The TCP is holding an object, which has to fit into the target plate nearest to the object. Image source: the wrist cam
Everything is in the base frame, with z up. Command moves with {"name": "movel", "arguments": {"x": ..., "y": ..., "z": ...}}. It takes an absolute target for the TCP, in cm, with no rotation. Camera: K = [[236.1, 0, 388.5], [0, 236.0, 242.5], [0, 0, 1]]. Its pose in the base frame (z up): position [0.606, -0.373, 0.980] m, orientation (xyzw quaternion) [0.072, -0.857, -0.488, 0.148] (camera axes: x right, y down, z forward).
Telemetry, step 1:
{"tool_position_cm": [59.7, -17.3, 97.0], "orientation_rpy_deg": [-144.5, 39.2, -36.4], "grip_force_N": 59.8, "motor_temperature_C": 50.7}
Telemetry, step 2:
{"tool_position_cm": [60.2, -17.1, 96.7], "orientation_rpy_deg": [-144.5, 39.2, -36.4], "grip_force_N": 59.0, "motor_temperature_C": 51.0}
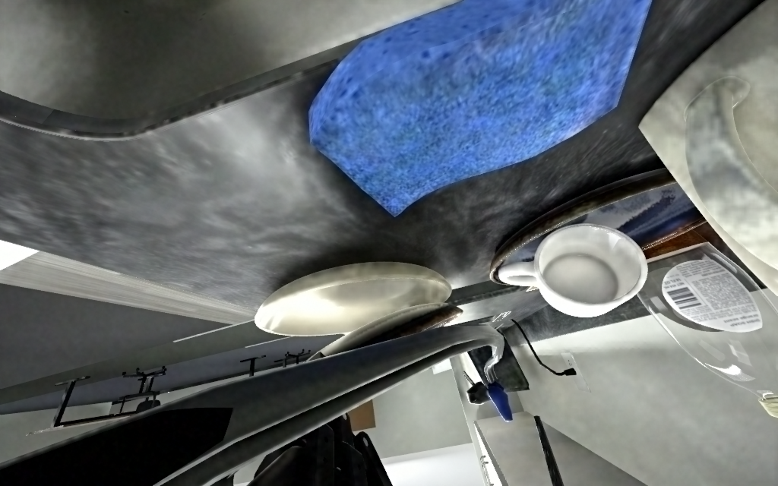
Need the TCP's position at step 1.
[59.7, -17.3, 97.0]
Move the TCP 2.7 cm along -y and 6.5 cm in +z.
{"name": "movel", "arguments": {"x": 60.2, "y": -19.8, "z": 103.2}}
